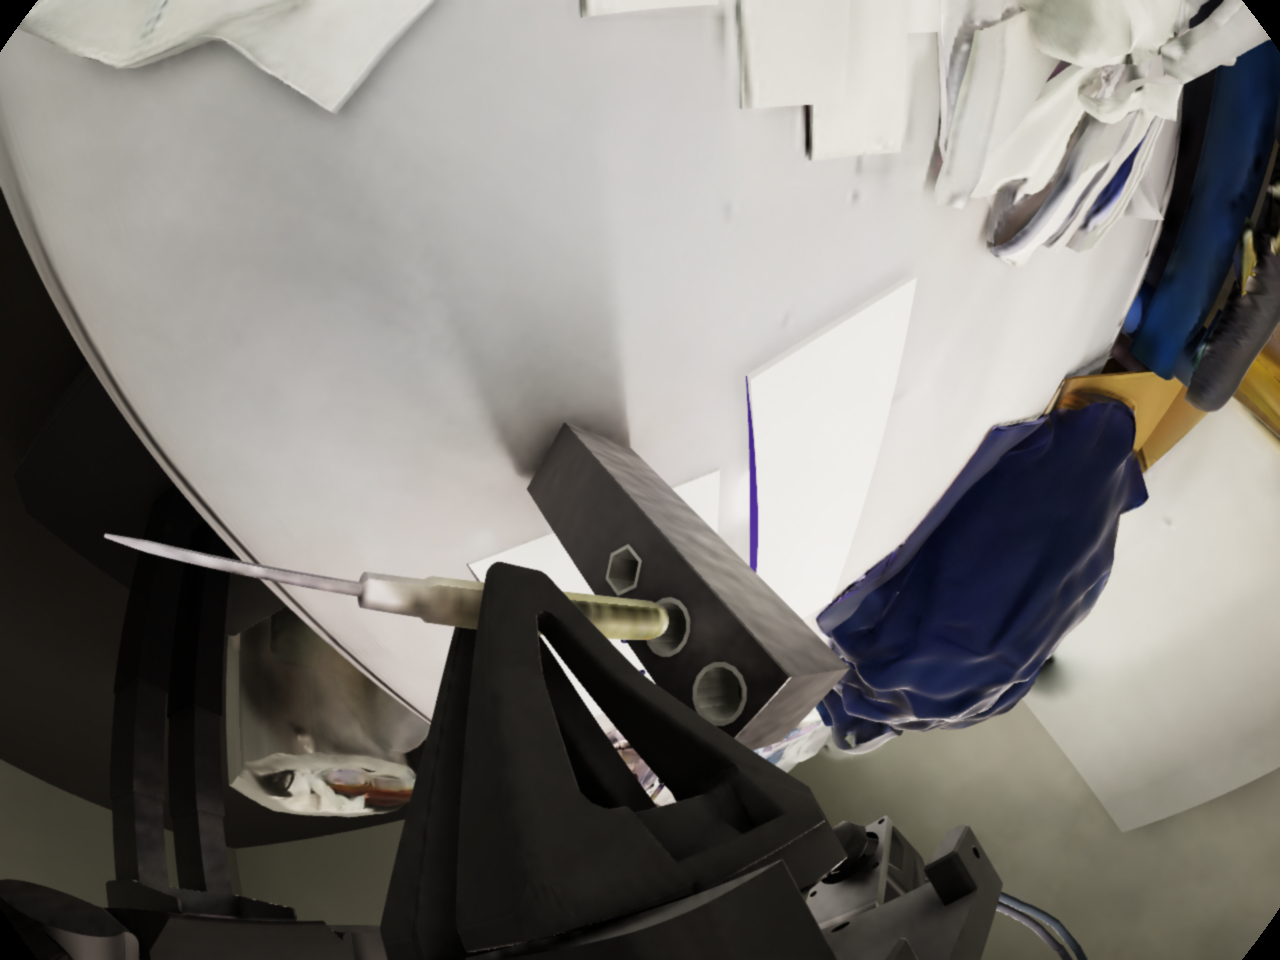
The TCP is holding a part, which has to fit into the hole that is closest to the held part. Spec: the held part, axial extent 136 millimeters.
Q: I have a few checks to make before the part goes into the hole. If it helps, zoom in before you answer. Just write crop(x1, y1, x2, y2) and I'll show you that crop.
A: crop(550, 530, 760, 740)
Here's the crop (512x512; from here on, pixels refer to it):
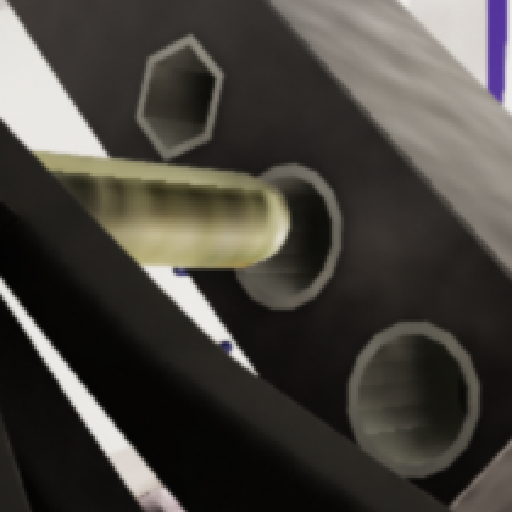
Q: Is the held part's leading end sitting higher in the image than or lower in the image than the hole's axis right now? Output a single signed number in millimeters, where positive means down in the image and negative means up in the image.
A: -2
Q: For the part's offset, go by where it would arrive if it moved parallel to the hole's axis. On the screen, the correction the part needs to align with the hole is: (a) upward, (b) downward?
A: (b) downward
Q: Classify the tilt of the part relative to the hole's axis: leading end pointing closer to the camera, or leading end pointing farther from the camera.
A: Farther
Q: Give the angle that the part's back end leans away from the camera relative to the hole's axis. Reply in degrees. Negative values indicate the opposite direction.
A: -3
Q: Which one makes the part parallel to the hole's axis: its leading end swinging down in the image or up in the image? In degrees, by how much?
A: 0 deg
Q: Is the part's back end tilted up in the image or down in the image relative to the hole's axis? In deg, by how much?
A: 0 deg
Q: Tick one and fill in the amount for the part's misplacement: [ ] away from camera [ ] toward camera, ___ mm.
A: Toward camera, 2 mm
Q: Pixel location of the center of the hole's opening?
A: [284, 236]
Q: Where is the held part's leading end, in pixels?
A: [266, 222]
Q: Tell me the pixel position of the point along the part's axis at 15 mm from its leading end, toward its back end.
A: [180, 217]
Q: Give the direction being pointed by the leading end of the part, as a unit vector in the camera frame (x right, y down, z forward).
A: [0.66, 0.24, 0.71]
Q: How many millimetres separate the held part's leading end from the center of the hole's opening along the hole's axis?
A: 6 mm
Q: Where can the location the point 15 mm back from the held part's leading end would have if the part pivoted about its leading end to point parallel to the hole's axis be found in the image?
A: [175, 215]
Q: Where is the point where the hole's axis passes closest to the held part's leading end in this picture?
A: [252, 234]
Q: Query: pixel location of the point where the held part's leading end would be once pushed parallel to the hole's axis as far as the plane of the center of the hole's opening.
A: [298, 224]
